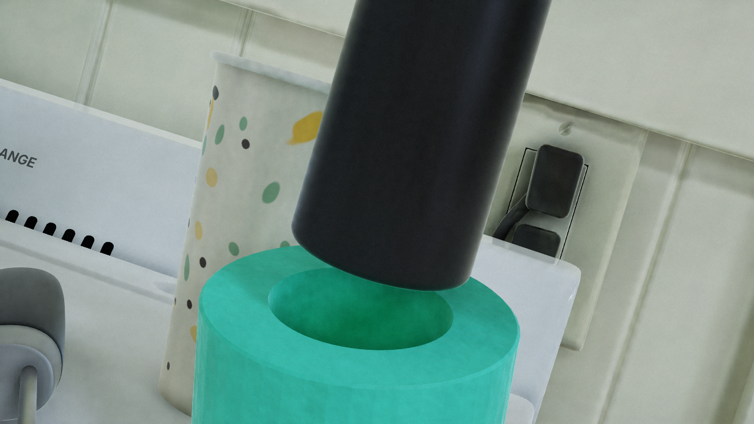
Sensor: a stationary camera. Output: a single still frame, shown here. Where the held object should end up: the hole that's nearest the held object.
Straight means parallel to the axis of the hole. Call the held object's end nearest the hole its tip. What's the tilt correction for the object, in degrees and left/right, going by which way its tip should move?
8.9° right

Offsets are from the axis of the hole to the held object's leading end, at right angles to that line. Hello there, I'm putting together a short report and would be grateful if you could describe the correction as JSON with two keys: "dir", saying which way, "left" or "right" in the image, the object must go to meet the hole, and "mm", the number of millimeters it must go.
{"dir": "left", "mm": 2.6}

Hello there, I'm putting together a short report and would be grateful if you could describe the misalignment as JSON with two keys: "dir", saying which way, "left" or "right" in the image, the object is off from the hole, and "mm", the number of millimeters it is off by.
{"dir": "right", "mm": 2.6}

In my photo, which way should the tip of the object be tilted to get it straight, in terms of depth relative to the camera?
Away from the camera
